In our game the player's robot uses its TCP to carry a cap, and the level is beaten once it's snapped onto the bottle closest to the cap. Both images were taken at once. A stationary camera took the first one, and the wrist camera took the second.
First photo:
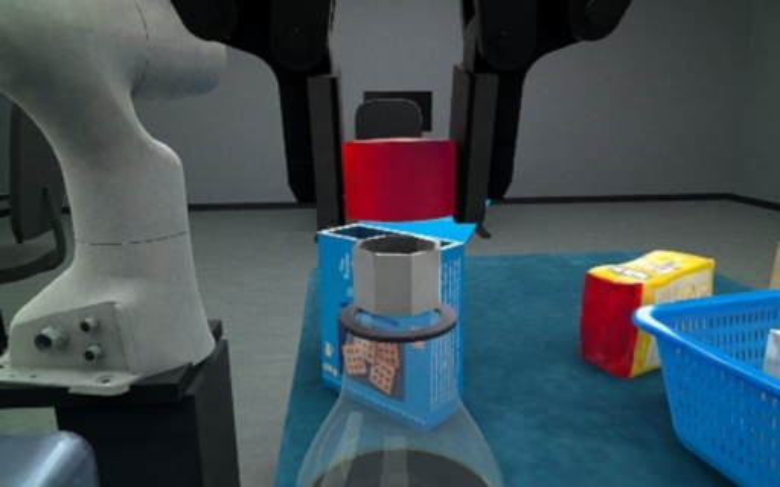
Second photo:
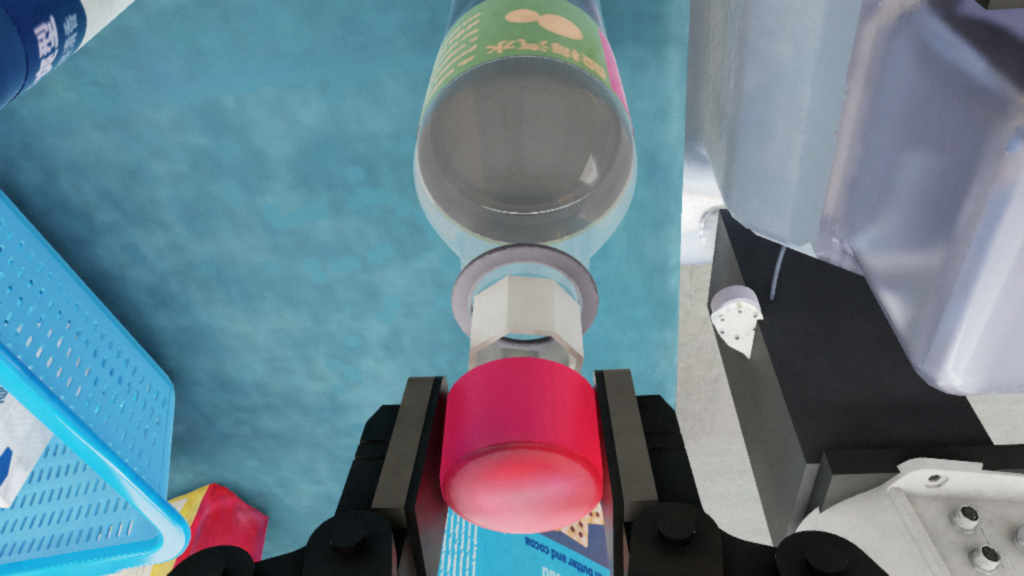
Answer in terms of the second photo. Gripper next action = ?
Shift the cap 2 mm toward the camera. Then slide it straight on.
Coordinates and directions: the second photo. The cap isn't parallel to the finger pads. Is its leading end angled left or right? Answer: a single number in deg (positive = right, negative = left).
-1
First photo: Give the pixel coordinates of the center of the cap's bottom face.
[399, 212]
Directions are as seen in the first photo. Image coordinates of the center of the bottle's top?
[397, 244]
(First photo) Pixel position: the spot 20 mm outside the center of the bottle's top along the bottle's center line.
[396, 169]
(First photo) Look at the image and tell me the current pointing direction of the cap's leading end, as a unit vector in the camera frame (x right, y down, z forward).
[0.02, 0.98, 0.21]
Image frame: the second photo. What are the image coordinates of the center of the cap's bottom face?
[521, 409]
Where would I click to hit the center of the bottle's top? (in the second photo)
[524, 370]
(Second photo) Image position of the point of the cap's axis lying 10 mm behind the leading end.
[522, 451]
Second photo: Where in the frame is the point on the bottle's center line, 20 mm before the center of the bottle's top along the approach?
[524, 450]
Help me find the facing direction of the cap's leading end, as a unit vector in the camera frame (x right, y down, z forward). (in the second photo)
[0.00, -0.66, 0.75]
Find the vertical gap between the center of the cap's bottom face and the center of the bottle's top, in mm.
8
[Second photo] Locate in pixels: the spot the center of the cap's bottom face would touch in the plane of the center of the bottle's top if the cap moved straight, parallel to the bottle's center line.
[522, 378]
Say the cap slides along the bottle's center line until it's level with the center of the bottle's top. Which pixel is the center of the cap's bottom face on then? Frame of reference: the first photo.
[399, 242]
